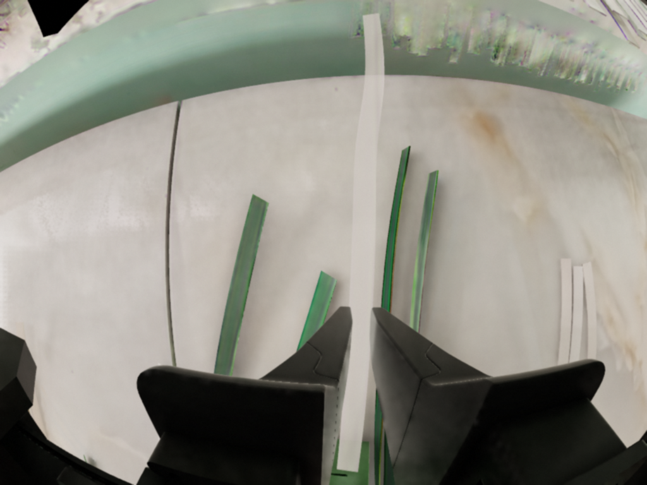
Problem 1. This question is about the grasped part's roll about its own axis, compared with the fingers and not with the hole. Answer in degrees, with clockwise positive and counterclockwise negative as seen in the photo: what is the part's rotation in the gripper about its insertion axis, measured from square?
+13°
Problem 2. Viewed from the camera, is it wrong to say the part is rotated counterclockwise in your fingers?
Yes
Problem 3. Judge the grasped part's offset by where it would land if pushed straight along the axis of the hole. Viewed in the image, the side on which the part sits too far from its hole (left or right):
Right
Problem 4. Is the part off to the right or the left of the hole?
It's off to the right.
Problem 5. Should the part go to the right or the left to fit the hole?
It should go to the left.
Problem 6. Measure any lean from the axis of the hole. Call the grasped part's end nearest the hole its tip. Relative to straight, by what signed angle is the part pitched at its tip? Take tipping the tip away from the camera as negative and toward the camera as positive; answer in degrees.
-2°
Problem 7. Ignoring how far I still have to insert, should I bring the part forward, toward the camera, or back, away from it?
I should bring it forward.
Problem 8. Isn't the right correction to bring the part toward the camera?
Yes
